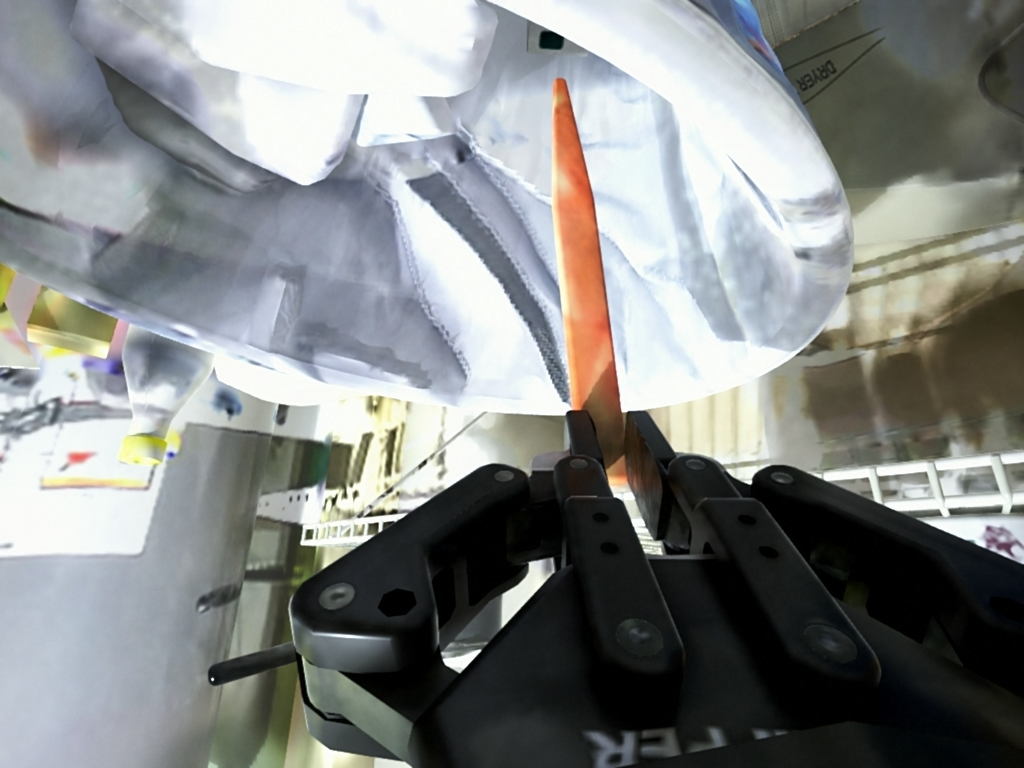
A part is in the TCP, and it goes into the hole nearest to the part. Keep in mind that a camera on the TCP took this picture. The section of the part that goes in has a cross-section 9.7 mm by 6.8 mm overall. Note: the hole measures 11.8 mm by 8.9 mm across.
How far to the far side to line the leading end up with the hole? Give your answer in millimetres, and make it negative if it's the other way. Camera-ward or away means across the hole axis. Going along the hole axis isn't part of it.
0.2

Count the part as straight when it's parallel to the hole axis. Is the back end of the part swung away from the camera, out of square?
No

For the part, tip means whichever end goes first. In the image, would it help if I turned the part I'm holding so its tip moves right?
Yes

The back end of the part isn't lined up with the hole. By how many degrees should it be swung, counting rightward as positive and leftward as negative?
-3.1°

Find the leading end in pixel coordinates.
(559, 83)

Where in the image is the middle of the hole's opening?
(551, 40)

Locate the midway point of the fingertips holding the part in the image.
(603, 437)

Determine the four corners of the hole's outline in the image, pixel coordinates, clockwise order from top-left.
(541, 31), (563, 32), (561, 49), (539, 47)

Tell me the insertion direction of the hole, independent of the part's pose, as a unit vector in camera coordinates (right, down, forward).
[0.02, -0.93, 0.36]

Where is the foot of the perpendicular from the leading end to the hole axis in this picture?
(552, 84)

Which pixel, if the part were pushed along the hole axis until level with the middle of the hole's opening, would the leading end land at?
(558, 39)
